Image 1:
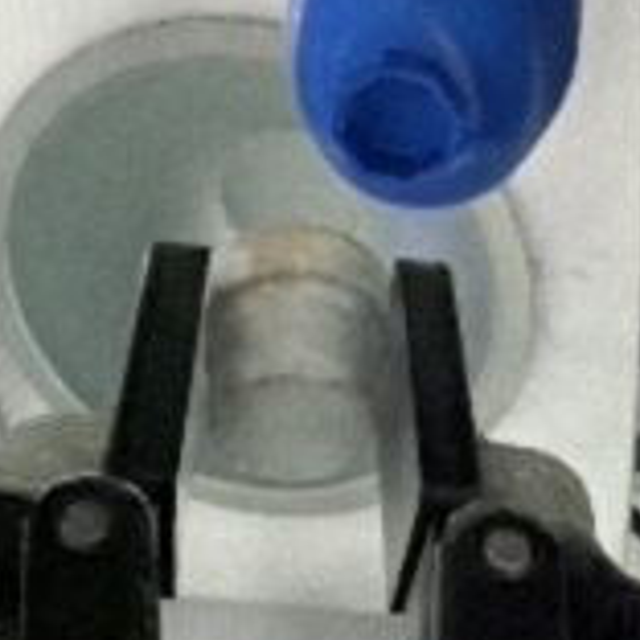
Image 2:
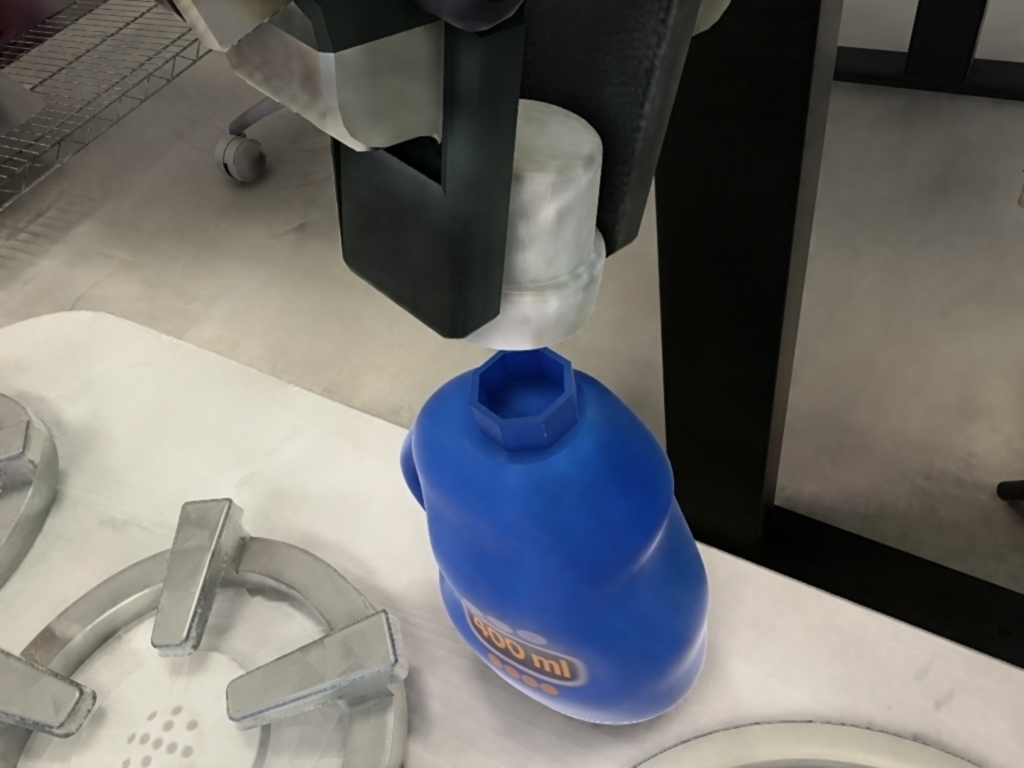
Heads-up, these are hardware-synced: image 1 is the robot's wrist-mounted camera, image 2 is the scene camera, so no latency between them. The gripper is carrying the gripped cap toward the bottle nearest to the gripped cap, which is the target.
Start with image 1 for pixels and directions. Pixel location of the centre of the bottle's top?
[395, 129]
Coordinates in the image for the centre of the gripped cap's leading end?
[295, 296]
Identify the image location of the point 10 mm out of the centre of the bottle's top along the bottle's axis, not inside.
[384, 157]
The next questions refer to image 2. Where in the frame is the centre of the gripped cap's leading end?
[506, 291]
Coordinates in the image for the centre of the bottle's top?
[521, 382]
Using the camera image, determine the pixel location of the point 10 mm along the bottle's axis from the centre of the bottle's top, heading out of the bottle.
[511, 345]
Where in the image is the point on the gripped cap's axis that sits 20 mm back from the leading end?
[518, 160]
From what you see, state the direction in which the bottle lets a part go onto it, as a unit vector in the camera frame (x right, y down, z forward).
[0.17, 0.64, 0.75]
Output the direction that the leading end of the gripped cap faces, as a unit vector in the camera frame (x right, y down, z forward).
[-0.08, 0.70, 0.71]
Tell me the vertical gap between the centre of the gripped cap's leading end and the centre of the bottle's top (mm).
32.9 mm
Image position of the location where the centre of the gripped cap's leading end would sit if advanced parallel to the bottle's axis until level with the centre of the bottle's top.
[540, 433]
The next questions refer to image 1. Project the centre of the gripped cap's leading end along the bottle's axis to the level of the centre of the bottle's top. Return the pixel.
[344, 184]
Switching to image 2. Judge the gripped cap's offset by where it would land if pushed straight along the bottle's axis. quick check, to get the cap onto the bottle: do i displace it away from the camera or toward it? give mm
away from the camera, 12.3 mm
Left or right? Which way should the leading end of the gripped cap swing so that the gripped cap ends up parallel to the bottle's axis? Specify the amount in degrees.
right, 15°
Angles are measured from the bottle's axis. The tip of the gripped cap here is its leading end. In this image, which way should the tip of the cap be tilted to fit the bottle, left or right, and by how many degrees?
Right, 15 degrees
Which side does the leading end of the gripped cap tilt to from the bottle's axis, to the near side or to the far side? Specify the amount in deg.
near side, 2°
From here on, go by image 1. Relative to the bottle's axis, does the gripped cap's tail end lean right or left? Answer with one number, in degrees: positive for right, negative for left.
14
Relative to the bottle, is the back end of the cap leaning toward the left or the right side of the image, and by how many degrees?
Toward the right side, 14 degrees
